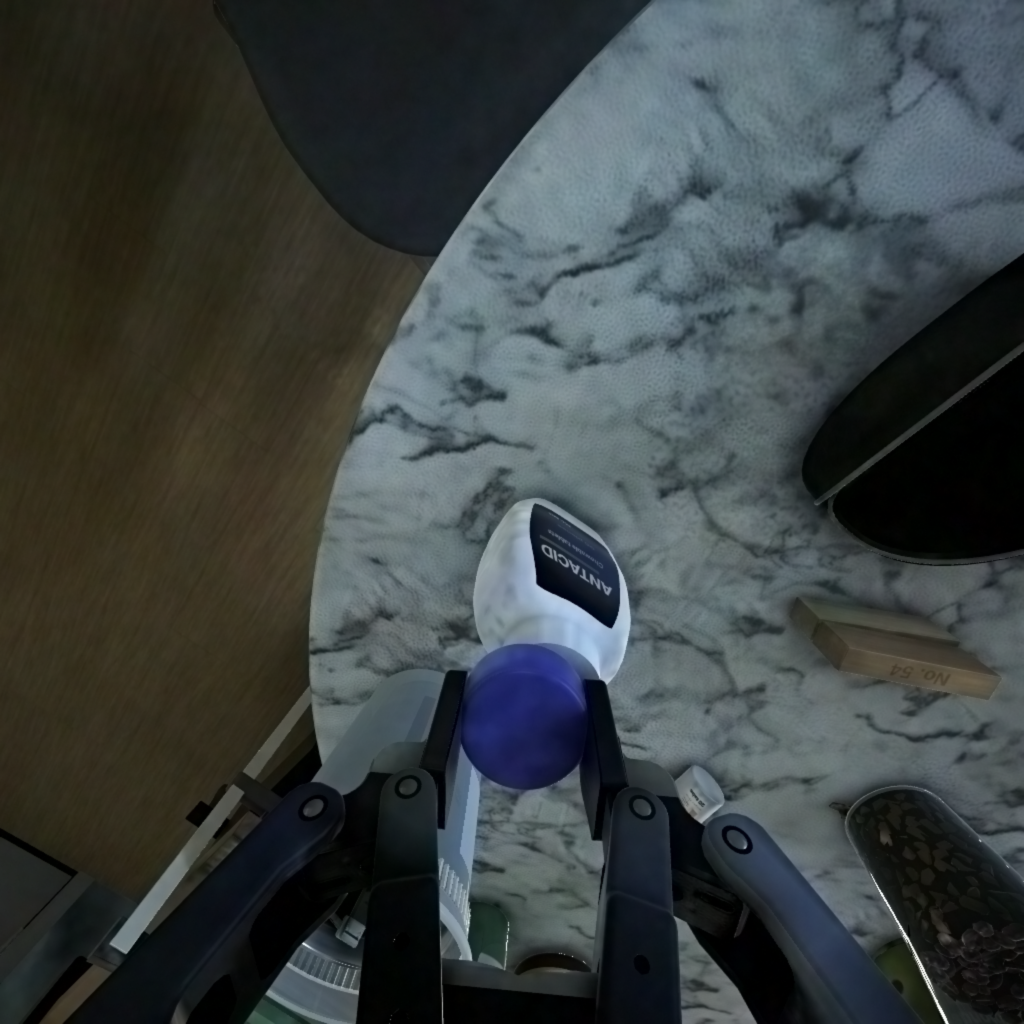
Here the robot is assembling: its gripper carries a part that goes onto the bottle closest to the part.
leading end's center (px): (524, 701)
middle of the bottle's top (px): (547, 690)
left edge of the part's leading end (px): (462, 696)
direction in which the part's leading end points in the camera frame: [0.04, -0.14, 0.99]
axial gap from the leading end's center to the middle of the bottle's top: 4.5 mm
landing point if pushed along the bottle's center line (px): (525, 692)

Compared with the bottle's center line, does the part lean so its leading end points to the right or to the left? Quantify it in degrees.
left, 3°

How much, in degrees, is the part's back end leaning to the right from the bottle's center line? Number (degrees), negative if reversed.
+3

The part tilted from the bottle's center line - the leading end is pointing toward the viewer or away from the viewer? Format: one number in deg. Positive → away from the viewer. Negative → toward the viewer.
+10

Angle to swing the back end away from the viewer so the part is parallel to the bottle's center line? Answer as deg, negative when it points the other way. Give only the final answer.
+10

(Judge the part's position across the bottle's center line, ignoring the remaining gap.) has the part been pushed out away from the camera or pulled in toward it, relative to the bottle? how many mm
pushed out away from the camera, 1.8 mm

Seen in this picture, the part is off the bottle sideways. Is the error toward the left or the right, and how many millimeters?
Toward the left, 7.2 mm

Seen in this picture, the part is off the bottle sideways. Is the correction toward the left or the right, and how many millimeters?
Toward the right, 7.2 mm
